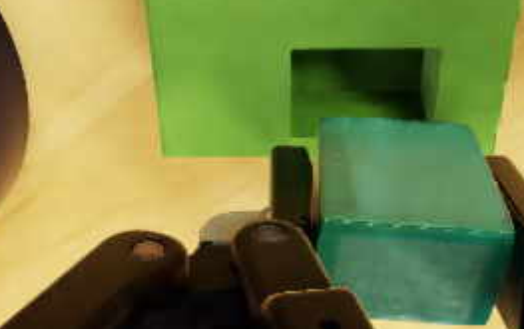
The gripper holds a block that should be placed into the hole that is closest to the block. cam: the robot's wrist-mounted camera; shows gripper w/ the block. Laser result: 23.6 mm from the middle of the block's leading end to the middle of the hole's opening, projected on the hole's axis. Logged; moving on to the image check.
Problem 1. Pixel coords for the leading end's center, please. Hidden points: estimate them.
(387, 165)
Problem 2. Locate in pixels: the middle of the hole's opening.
(363, 95)
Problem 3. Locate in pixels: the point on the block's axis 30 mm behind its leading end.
(404, 264)
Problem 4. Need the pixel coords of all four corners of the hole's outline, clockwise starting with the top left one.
(290, 48), (443, 47), (431, 138), (290, 138)
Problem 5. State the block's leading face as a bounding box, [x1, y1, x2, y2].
[306, 110, 475, 215]
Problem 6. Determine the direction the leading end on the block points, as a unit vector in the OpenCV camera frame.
[0.03, -0.50, 0.87]
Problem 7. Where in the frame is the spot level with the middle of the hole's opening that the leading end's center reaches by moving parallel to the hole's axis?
(376, 100)
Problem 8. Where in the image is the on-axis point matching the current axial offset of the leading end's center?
(373, 159)
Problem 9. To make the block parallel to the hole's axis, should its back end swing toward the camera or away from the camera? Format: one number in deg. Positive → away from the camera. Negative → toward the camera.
4
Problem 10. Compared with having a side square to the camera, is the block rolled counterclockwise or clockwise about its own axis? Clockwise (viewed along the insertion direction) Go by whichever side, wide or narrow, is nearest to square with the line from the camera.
Clockwise
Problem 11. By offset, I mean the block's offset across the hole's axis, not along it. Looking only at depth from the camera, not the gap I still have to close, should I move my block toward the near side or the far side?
Toward the near side.
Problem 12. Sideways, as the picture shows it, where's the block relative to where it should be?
Too far right
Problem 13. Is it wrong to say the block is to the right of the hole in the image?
No
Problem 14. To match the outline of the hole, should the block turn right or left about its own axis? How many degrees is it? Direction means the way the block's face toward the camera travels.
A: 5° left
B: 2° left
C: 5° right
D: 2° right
A
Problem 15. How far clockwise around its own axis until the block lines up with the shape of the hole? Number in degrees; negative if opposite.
-5
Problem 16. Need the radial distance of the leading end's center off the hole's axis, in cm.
0.35 cm
